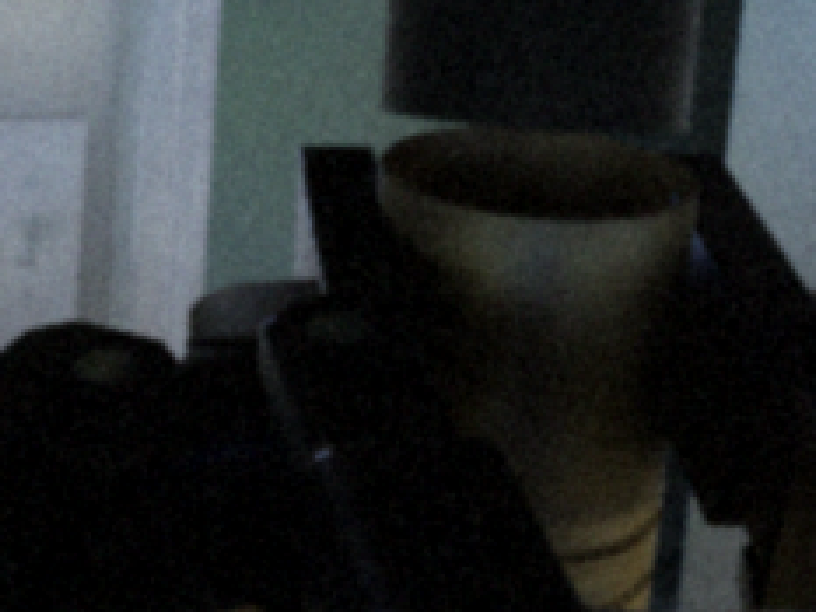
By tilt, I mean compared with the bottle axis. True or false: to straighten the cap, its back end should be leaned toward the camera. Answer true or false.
true
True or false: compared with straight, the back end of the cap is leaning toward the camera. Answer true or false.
false
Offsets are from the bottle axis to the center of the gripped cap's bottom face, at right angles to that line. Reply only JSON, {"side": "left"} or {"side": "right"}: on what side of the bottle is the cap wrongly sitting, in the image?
{"side": "right"}
